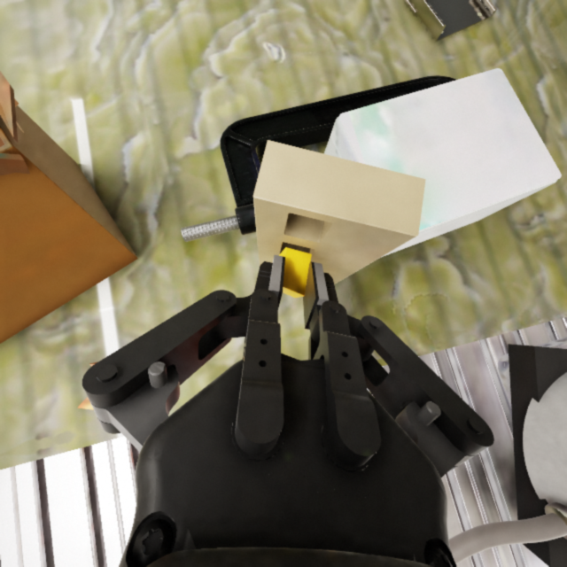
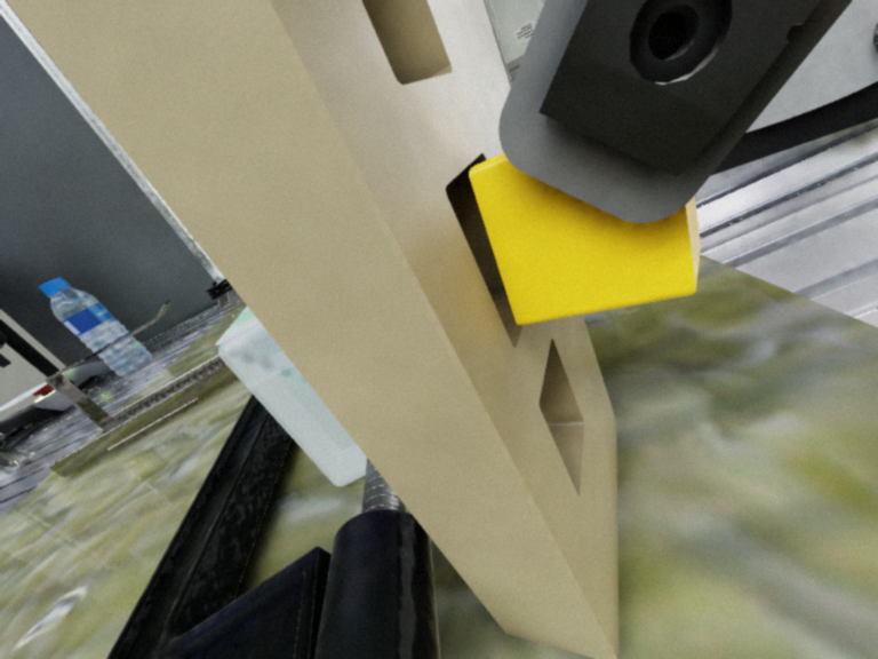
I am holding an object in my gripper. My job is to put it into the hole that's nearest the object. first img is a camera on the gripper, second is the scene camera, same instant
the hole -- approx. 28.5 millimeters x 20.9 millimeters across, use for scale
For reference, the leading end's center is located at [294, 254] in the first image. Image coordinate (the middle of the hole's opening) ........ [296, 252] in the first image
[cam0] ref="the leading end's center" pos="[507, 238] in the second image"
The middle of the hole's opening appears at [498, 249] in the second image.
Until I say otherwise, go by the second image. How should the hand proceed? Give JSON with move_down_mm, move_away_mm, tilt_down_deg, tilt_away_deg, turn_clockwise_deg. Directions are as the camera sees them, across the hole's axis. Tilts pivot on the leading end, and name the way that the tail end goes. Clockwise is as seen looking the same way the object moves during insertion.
{"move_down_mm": 1.2, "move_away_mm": 1.2, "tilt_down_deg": -1, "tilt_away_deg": -1, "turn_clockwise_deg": -8}
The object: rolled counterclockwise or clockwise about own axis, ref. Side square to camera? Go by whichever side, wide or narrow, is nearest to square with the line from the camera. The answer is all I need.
Counterclockwise
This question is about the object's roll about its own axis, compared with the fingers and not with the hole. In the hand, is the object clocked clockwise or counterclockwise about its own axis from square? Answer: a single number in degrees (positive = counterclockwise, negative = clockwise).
-5
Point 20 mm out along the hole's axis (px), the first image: [289, 280]
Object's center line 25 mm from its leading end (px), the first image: [287, 291]
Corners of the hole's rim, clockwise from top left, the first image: [282, 241], [315, 249], [307, 261], [279, 254]
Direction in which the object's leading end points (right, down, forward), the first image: [0.20, -0.97, 0.14]
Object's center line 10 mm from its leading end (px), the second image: [569, 220]
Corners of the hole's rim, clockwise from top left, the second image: [443, 188], [483, 151], [534, 288], [515, 351]
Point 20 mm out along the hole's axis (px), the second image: [627, 210]
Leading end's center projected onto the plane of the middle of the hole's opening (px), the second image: [494, 242]
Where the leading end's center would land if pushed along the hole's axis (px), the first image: [295, 251]
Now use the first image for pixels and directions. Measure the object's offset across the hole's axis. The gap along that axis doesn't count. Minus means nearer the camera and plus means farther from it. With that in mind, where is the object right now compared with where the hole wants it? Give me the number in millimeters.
-1.6 mm
